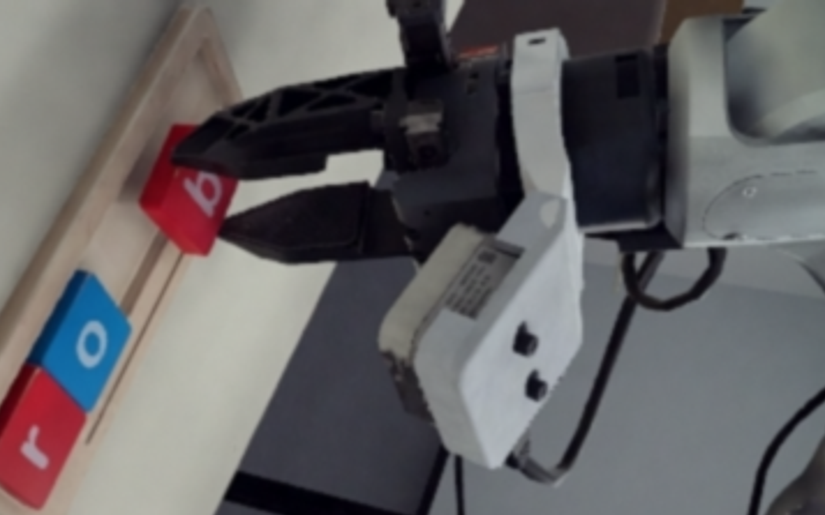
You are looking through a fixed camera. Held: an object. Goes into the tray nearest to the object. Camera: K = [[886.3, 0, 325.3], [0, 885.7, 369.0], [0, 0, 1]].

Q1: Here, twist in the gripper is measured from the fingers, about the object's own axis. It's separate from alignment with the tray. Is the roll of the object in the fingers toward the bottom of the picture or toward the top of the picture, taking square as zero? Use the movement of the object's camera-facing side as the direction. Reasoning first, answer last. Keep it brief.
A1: Across its leading end, its midline runs from [161, 231] to [197, 150]
Square in the fingers, that would run from [157, 226] to [200, 155]
So it's rolled about 10° toward the bottom of the picture
=> down
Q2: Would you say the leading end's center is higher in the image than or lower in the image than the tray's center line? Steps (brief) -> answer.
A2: Leading end at [179, 190], tray at [166, 176]
Gap along the axis ≈ 4.4 mm
Pushed straight in, it lands at [168, 188]
Its miss has a component of 11.2 px toward the bottom of the picture
Scale that way ≈ 3.05 px/mm
Offset = 11.2 / 3.05 = 3.7 mm
=> lower
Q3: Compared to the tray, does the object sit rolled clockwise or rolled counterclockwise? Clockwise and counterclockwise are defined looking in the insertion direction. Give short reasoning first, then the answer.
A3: Across its leading end, its midline runs from [161, 231] to [197, 150]
Matched to the tray, that would run from [158, 227] to [200, 154]
So it's rolled about 8° counterclockwise
=> counterclockwise
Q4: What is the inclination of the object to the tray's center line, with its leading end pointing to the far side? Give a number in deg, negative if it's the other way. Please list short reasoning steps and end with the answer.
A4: If it were straight, the object would be seen about 60° from end-on
It's seen about 53° from end-on
Its back end leans 60 - 53 = 7° to the near side, so its leading end points to the far side
=> 7
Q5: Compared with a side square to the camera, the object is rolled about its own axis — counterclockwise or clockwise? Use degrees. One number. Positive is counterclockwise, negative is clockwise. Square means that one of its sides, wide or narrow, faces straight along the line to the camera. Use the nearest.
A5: -30
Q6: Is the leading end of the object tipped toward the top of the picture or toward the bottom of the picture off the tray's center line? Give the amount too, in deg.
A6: 2° down
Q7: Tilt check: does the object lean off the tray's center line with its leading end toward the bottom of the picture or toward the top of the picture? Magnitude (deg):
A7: 2° down
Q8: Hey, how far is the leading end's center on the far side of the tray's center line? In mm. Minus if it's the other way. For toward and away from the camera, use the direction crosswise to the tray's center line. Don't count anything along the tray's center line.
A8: 2.1
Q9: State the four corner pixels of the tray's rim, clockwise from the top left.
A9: [207, 32], [236, 106], [122, 327], [77, 266]
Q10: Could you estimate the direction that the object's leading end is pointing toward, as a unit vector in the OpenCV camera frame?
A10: [-0.88, -0.17, 0.44]
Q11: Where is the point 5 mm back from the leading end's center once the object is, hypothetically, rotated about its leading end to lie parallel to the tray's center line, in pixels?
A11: [192, 192]
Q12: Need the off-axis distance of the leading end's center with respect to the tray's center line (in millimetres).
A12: 4.2
